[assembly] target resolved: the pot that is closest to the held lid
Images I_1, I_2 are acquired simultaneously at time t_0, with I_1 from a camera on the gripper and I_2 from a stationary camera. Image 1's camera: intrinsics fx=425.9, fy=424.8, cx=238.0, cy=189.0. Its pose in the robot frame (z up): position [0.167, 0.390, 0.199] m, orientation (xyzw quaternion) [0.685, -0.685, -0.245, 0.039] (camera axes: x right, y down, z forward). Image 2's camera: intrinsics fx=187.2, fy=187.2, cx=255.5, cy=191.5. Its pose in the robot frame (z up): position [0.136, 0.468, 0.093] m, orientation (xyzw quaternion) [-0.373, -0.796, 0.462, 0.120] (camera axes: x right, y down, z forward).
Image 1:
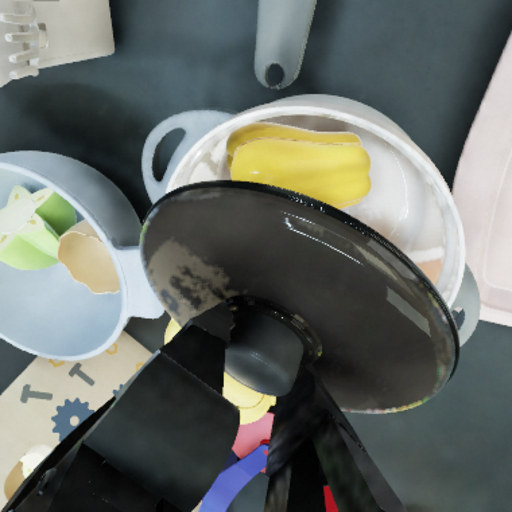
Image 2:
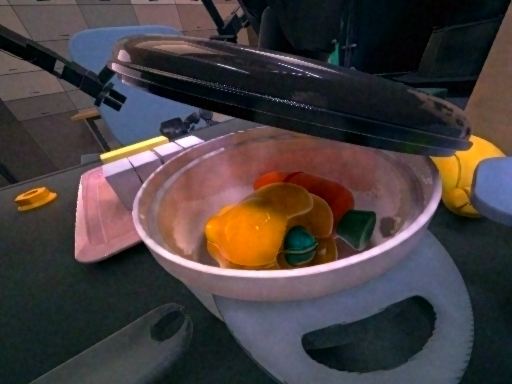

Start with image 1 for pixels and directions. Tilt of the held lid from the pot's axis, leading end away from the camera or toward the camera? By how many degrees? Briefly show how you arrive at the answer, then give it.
Leading end at (281, 302)
20 mm back along its center line: (258, 351)
If it were straight, that would be at (268, 342)
The difference has a component of 15.4 px away from the camera
At about 2.31 px/mm, that's 15.4 / 2.31 = 6.7 mm
Its back end leans asin(6.7 / 20) = 20° that way, so its leading end points toward the camera
Final answer: 20° toward

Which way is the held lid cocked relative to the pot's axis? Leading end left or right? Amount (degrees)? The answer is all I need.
6° right

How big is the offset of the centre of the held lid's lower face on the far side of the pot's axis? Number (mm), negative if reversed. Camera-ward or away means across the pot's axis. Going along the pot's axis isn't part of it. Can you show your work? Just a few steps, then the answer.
Image 1: leading end at (281, 302), pot at (298, 255)
Image 2: leading end at (282, 107), pot at (269, 158)
Let g be the gap along the axis, d the offset away from image 1's camera, and s the offset to the right in image 1
s ≈ -0.7 mm
In image 1 it looks 18.0 mm out along the axis: 0.54 g + 0.84 d = 18.0
In image 2 it looks 19.7 mm out along the axis: 0.92 g + 0.21 d + 0.34 s = 19.7
Solving: g = 19.7 mm, d = 8.8 mm
Final answer: 8.8
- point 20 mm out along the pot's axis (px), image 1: (288, 285)
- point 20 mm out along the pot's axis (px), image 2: (264, 111)
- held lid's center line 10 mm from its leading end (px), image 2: (289, 79)
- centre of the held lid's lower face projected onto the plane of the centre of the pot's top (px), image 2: (285, 152)
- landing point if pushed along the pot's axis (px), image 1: (290, 271)

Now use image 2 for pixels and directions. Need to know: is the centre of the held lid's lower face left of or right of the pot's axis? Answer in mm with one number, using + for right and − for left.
7.6
